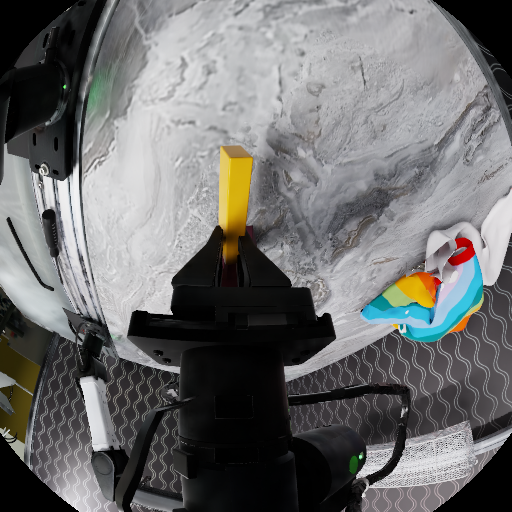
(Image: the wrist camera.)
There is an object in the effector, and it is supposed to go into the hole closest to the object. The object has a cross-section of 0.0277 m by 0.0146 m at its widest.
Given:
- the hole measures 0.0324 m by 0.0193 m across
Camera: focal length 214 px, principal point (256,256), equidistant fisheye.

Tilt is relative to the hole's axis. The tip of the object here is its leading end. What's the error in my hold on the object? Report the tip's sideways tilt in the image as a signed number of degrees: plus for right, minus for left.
-14.9°

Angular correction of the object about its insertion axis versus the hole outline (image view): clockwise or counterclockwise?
clockwise

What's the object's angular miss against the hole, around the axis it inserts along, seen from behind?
18.2 degrees counterclockwise

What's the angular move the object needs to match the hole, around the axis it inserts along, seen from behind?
18.2 degrees clockwise

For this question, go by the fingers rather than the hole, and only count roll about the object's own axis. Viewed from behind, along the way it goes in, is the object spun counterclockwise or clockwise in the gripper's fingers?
counterclockwise

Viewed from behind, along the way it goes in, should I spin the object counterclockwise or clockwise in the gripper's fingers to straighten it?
clockwise

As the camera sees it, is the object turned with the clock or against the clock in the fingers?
against
